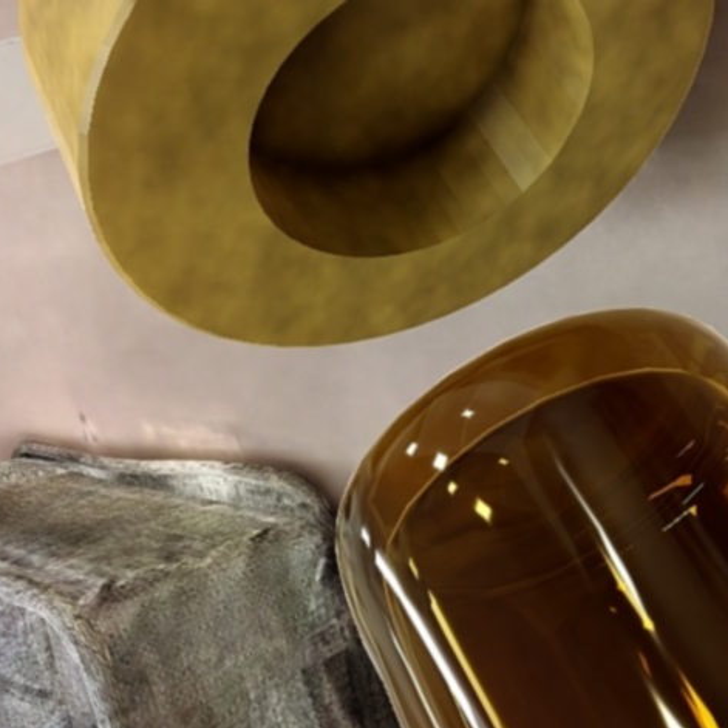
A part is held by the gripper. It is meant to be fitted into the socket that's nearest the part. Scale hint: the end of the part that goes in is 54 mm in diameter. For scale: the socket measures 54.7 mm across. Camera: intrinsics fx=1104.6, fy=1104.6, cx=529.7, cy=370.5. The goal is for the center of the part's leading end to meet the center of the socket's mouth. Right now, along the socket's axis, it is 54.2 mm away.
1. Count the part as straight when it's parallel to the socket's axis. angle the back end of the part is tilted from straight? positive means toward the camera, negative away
+4.8°
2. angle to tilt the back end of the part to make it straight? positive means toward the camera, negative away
-4.8°
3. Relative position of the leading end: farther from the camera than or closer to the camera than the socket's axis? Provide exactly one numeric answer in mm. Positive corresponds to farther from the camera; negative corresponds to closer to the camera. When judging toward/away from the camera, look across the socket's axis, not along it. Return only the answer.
-4.3
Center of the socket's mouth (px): (431, 123)
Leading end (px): (531, 447)
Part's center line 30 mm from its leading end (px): (656, 664)
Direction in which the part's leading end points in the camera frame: [-0.43, -0.72, 0.54]
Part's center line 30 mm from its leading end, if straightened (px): (663, 667)
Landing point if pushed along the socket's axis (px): (353, 148)
